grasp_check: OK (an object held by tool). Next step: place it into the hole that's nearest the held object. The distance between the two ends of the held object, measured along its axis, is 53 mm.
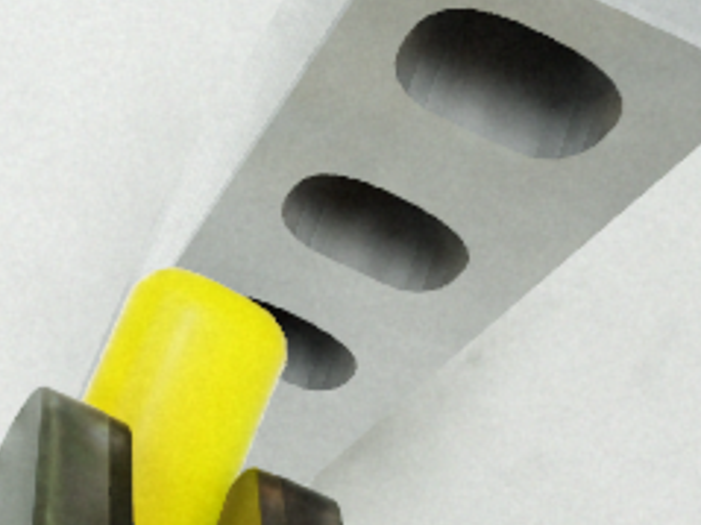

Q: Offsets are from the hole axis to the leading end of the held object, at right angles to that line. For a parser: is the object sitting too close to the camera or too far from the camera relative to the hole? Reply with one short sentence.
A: It is too close to the camera.
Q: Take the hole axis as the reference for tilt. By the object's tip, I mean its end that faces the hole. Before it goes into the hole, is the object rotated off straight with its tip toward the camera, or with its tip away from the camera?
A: It's rotated with its tip toward the camera.
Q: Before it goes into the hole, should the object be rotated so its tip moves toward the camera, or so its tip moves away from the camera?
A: It should be rotated so its tip moves away from the camera.
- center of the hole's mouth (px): [371, 235]
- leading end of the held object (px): [220, 294]
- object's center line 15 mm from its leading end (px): [143, 483]
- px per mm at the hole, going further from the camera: 5.9
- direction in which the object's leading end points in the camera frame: [0.39, -0.86, 0.33]
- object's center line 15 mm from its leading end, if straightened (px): [146, 475]
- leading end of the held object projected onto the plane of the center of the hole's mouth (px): [267, 176]
